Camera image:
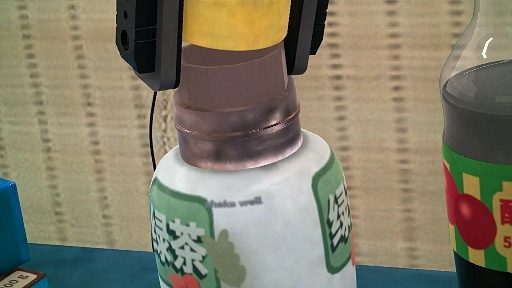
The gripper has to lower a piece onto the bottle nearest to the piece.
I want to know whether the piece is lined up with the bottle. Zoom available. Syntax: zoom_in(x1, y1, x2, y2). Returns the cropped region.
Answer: zoom_in(90, 0, 300, 210)
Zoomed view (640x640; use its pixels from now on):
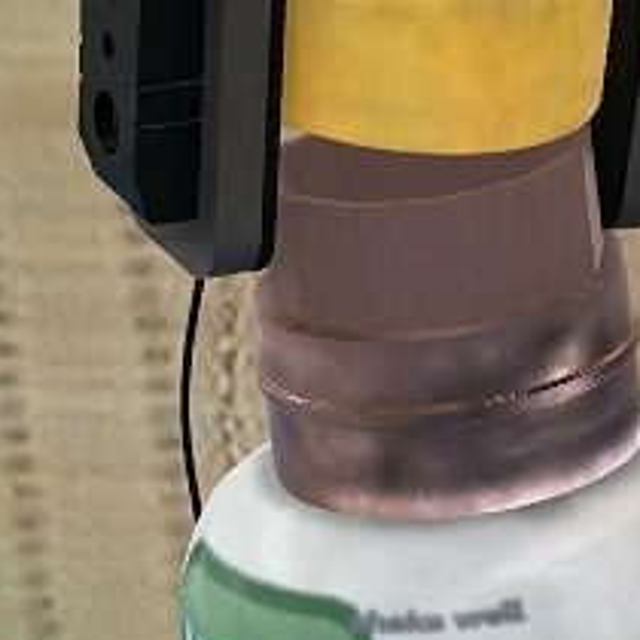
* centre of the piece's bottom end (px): (404, 75)
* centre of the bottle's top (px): (422, 151)
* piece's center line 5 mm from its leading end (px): (409, 29)
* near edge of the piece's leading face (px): (409, 154)
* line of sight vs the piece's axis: 68 degrees
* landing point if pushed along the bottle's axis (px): (413, 143)
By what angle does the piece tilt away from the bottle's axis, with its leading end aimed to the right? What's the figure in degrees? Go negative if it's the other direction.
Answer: -13
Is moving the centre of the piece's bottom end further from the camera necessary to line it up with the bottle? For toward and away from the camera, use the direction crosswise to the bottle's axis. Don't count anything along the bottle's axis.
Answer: no
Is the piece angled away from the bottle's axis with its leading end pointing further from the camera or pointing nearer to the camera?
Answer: further
